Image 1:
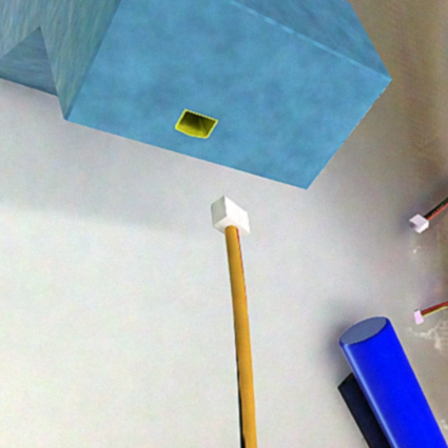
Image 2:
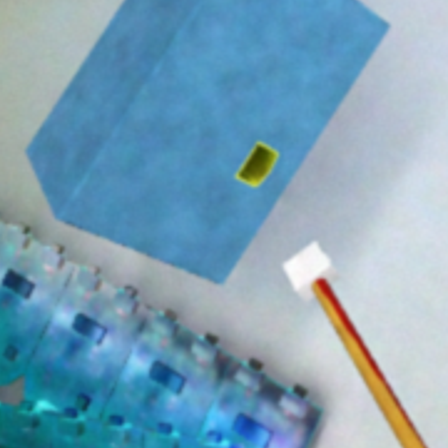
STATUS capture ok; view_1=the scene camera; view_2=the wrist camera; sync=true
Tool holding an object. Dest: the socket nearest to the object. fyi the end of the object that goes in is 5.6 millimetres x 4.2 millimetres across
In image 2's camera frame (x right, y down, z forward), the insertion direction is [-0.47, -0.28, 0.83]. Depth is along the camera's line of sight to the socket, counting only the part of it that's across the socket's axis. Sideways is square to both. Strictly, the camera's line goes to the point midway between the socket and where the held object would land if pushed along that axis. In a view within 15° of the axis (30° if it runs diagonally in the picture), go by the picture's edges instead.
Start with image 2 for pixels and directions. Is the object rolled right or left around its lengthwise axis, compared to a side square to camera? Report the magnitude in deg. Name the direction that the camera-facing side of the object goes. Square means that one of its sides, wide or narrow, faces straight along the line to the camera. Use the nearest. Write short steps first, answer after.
Across its leading end, its midline runs from (287, 271) to (320, 246)
Square to the camera, that would run from (286, 269) to (321, 248)
So it's rolled about 7° left
Answer: left, 7 deg
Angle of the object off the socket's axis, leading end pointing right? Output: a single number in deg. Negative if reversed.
9
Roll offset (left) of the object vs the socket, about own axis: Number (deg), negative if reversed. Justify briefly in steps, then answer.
Across its leading end, its midline runs from (287, 271) to (320, 246)
Matched to the socket, that would run from (291, 274) to (316, 243)
So it's rolled about 19° right
Answer: -19
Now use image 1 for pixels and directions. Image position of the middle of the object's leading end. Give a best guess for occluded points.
(228, 208)
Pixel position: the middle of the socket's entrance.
(195, 125)
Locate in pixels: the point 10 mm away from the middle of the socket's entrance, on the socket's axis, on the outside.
(208, 161)
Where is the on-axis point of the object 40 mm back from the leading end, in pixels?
(270, 395)
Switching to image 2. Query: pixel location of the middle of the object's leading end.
(304, 259)
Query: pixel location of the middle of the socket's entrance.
(258, 165)
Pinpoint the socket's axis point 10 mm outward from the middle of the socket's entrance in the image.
(285, 190)
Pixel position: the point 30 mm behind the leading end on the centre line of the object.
(404, 436)
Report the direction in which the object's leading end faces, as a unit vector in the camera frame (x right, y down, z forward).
[-0.35, -0.39, 0.85]
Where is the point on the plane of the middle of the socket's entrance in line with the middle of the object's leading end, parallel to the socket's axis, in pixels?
(224, 173)
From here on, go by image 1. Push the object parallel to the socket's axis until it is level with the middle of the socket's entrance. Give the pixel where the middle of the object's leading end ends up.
(188, 99)
